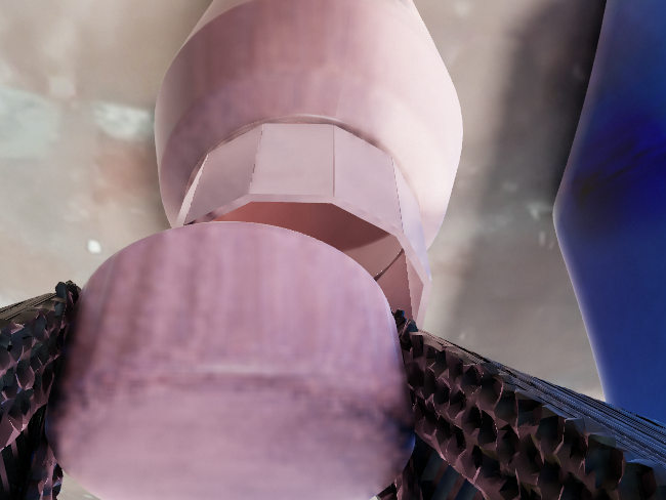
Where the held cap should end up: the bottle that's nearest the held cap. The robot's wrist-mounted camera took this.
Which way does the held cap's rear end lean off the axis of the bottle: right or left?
right
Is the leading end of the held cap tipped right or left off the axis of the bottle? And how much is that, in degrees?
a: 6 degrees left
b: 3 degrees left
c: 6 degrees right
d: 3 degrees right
a
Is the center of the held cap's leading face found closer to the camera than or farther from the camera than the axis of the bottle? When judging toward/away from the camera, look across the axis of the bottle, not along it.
farther
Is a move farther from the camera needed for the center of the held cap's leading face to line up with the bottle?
no
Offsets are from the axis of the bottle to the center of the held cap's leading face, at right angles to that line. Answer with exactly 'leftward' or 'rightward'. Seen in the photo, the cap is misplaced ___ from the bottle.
leftward
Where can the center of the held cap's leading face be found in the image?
(233, 336)
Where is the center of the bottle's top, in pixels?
(293, 304)
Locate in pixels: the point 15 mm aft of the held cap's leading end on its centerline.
(230, 412)
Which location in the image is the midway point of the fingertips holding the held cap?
(231, 338)
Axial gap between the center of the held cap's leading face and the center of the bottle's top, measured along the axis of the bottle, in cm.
0.65 cm
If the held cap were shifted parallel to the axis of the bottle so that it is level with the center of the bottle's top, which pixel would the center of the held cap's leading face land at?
(238, 308)
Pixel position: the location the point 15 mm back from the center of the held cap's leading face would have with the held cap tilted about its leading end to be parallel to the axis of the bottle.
(219, 411)
